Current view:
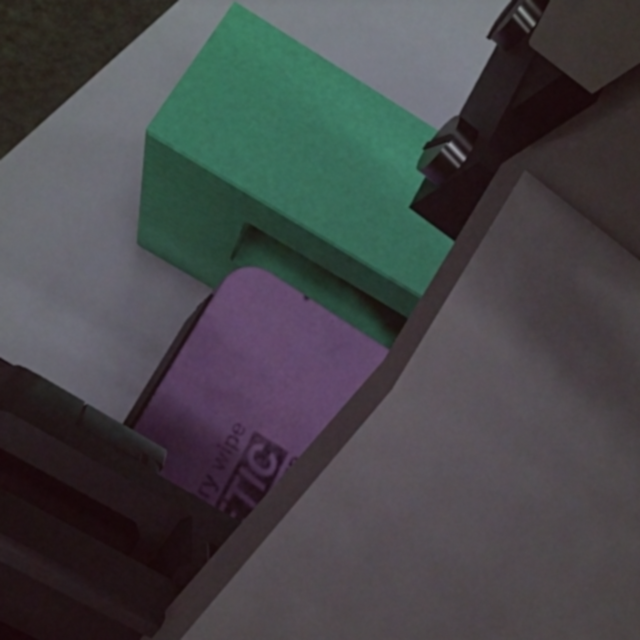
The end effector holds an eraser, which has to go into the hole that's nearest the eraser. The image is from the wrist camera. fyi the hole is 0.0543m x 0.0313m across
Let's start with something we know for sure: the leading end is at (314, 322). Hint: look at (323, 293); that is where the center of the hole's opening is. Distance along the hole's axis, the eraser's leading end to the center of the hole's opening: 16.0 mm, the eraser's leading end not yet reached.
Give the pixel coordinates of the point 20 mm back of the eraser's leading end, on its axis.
(275, 396)
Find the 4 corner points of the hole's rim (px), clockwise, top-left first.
(245, 220), (431, 332), (389, 354), (227, 259)
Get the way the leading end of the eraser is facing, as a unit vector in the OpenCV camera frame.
[0.43, -0.82, 0.38]
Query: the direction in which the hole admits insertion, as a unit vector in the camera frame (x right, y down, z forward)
[0.45, -0.83, 0.32]
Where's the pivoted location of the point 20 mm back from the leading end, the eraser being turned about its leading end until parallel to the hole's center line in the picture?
(274, 397)
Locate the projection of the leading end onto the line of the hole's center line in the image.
(295, 343)
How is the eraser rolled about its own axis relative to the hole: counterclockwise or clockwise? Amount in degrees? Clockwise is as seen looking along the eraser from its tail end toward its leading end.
Clockwise, 7°
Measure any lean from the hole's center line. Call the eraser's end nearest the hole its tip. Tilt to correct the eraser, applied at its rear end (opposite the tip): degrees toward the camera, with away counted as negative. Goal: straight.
-3°
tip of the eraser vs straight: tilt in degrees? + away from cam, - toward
+3°
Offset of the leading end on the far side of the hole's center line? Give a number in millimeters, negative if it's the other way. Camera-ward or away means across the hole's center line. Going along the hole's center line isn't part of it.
-23
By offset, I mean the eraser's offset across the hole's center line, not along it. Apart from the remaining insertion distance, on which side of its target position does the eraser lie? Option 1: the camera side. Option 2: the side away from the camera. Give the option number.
1
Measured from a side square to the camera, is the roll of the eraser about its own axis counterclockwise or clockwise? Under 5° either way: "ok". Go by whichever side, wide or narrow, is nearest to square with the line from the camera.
Clockwise
